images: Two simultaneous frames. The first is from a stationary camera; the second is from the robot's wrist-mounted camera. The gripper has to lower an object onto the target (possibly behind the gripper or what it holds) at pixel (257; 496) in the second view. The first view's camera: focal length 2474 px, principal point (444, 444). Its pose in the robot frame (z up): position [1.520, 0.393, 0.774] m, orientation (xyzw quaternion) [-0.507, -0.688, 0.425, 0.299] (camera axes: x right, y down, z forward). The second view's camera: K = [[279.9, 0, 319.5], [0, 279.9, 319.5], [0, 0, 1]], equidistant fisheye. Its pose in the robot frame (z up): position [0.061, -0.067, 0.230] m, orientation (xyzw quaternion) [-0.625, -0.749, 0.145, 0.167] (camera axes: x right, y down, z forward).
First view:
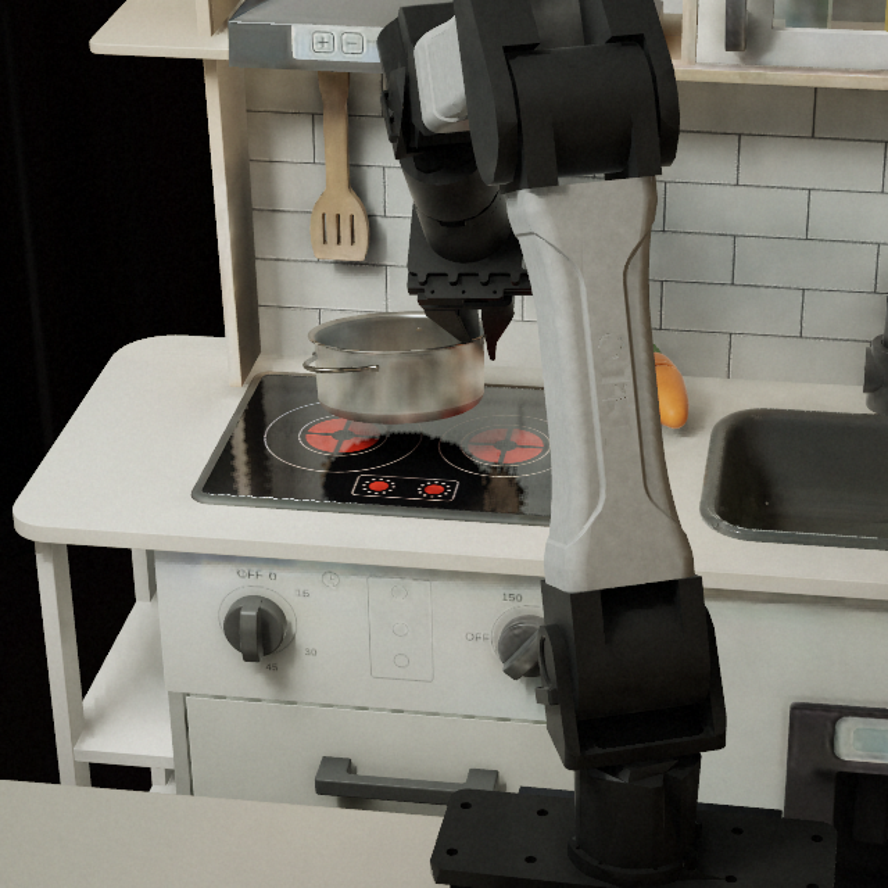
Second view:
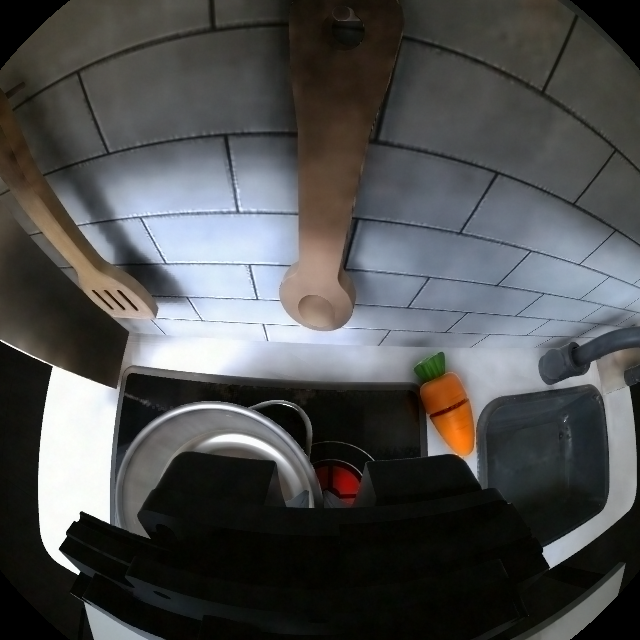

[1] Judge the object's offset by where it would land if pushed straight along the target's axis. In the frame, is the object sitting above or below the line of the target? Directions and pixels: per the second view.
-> Below
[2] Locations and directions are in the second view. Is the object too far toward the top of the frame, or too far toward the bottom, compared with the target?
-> Too far toward the bottom
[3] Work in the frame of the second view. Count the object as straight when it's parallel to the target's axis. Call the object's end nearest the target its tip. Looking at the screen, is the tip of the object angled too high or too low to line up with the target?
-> Too low
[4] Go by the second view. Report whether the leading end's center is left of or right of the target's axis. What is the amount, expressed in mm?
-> 13.3 mm left
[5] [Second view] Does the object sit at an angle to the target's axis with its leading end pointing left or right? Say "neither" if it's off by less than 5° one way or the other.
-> neither
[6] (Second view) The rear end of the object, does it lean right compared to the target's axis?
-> No
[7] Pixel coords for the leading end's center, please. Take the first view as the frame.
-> (401, 406)
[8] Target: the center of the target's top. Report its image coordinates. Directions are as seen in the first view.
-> (422, 442)
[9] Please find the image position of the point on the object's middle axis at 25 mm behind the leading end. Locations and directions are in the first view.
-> (400, 370)
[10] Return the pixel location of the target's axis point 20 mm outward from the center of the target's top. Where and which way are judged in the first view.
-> (422, 415)
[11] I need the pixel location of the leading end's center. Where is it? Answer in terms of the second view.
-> (232, 505)
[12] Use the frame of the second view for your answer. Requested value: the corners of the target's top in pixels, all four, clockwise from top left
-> (127, 371), (417, 389), (416, 585), (116, 557)
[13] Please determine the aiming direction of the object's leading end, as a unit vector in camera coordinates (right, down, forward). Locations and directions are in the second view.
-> [-0.02, 0.60, 0.80]
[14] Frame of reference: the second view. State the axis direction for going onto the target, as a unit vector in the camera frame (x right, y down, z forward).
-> [-0.07, 0.43, 0.90]
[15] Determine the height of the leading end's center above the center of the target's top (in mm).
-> 27.5
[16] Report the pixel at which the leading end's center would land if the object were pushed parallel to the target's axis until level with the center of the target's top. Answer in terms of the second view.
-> (240, 498)
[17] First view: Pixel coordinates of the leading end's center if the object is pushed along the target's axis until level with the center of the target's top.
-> (402, 443)
